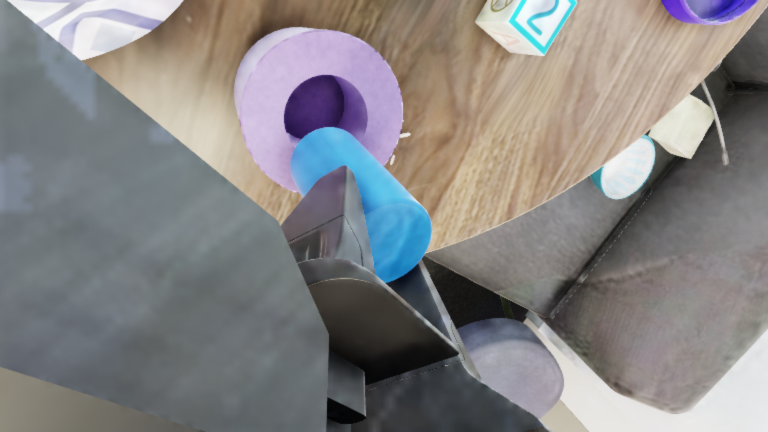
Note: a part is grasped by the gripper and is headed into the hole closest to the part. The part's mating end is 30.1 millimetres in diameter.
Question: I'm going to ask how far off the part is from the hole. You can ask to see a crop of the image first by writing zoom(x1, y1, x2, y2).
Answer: zoom(220, 20, 480, 280)
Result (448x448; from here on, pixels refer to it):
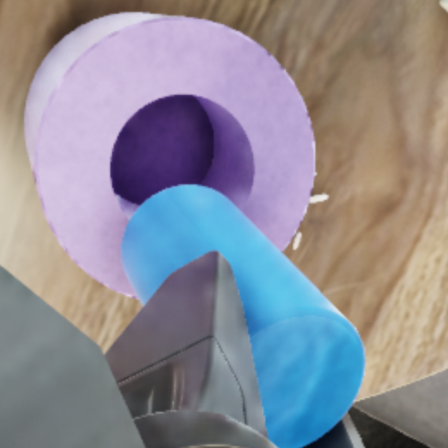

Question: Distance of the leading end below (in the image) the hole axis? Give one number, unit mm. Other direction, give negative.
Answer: 15.9

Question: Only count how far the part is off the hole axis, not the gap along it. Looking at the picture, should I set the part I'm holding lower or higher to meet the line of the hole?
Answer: higher
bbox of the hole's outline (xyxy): [110, 94, 254, 243]
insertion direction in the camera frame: [-0.34, -0.39, 0.86]
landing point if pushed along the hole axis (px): (179, 240)
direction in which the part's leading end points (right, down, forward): [-0.40, -0.50, 0.77]

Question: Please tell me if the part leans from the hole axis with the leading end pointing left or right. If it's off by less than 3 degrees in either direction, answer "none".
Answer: left

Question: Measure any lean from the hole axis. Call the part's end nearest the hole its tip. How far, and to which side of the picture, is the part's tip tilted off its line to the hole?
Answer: 4° to the left

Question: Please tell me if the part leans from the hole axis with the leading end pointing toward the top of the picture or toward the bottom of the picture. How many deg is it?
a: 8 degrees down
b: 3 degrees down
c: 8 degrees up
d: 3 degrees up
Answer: c
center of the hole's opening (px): (184, 171)
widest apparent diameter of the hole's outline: 149 px
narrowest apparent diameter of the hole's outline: 144 px
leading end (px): (183, 245)
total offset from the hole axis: 16.0 mm
